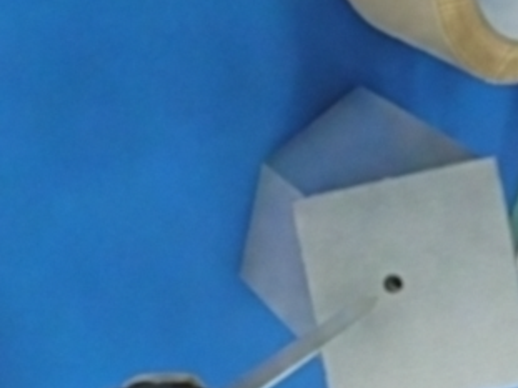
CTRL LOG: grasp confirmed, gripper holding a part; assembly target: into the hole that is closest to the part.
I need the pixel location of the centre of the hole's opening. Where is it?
[393, 283]

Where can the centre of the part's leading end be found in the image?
[376, 298]

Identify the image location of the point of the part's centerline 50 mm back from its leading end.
[277, 367]

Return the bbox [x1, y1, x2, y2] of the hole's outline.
[383, 273, 402, 293]

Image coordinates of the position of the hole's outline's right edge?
[402, 284]

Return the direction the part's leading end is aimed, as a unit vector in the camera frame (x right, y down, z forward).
[0.50, -0.25, 0.83]

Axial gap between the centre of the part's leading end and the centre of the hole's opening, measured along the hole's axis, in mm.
Can't tell exactly from nearly end-on: roughly 17 to 38 mm. A look from the side would settle it.

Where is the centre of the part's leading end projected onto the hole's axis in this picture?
[383, 290]

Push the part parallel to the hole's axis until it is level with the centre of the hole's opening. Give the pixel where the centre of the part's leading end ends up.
[386, 291]

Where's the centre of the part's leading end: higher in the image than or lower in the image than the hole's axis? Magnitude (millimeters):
lower, 2 mm

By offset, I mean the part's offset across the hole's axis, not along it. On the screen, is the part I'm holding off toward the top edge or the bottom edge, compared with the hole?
bottom

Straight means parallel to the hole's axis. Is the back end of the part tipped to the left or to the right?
left

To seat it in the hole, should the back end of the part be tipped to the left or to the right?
right

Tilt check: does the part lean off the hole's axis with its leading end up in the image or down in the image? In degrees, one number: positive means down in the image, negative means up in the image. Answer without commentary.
-10.7

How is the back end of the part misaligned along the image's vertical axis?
Tilted down

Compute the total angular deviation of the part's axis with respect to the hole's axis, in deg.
18.0°
